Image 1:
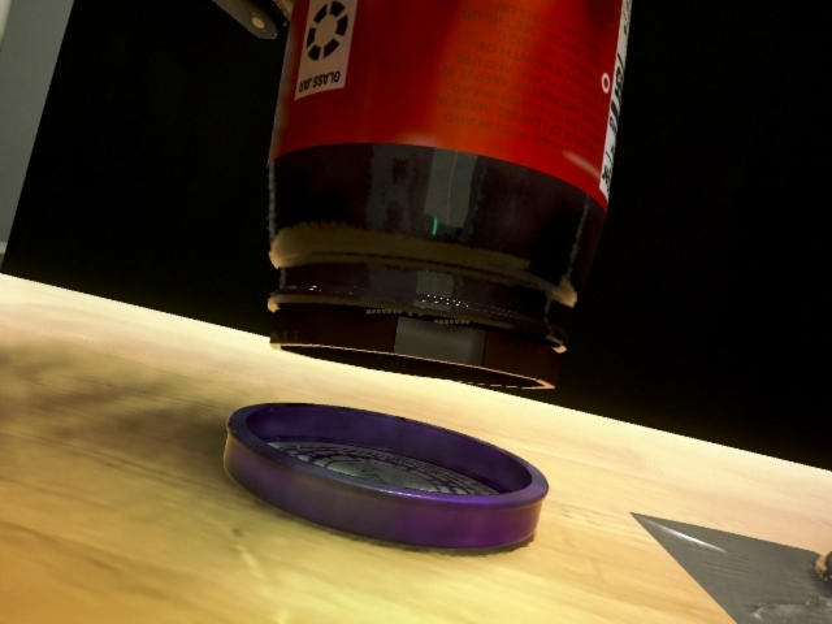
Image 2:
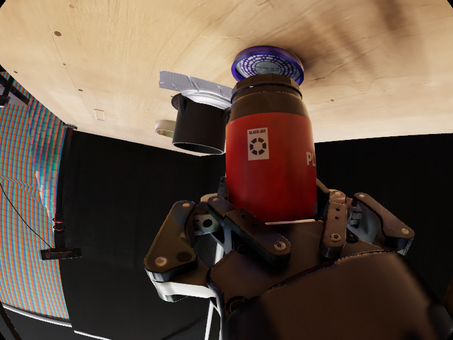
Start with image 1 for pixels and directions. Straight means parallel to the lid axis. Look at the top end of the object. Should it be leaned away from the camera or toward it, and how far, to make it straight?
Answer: Toward the camera, 9 degrees

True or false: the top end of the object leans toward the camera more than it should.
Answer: False

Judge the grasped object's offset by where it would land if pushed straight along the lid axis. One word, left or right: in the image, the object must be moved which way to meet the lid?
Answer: left

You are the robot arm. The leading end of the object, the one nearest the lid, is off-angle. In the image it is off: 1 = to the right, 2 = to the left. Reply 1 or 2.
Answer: 1

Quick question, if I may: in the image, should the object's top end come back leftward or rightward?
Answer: It should come back 4° rightward.
